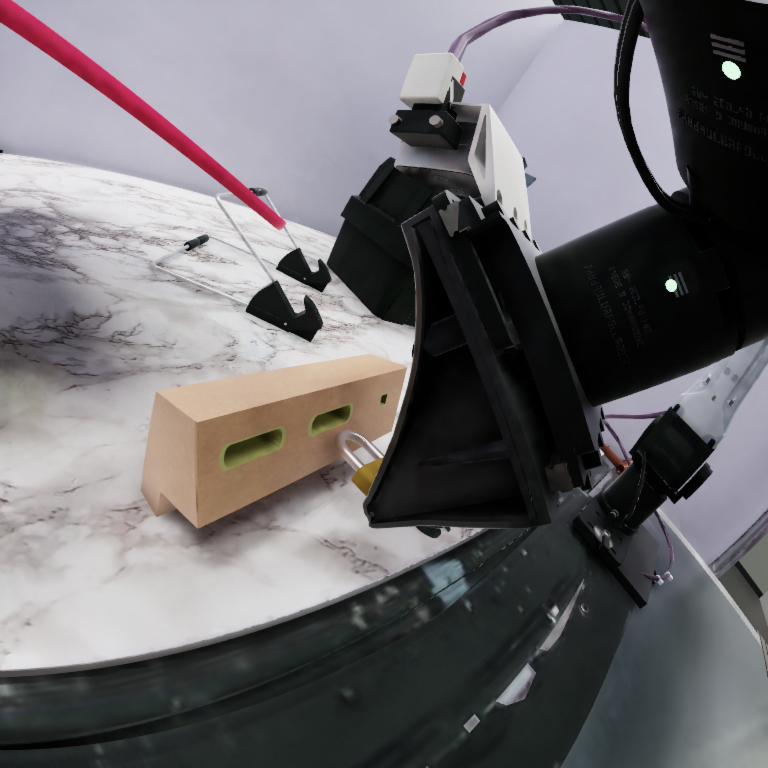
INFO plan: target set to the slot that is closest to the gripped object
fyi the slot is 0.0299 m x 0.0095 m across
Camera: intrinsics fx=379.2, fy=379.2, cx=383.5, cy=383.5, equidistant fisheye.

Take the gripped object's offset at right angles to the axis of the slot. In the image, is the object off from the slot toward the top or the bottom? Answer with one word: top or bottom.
bottom
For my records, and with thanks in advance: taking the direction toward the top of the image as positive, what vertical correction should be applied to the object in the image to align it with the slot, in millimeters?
+3.6 mm
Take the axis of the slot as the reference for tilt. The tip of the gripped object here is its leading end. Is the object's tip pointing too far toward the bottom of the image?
No
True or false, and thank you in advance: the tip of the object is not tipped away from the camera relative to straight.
True
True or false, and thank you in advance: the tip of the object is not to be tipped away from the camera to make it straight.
False
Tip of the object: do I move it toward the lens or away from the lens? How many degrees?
Away from the lens, 8°
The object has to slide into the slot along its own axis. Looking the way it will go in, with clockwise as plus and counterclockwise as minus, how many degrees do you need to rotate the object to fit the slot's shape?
-7°
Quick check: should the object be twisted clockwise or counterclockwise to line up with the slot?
counterclockwise
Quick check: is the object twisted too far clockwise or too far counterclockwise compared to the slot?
clockwise
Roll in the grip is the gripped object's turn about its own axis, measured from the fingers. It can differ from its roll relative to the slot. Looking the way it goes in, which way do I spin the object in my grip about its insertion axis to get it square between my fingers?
Counterclockwise
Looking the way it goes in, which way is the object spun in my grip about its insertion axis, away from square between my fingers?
Clockwise
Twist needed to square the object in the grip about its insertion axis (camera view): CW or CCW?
CCW
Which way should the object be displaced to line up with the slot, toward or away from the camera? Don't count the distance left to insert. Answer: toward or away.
toward
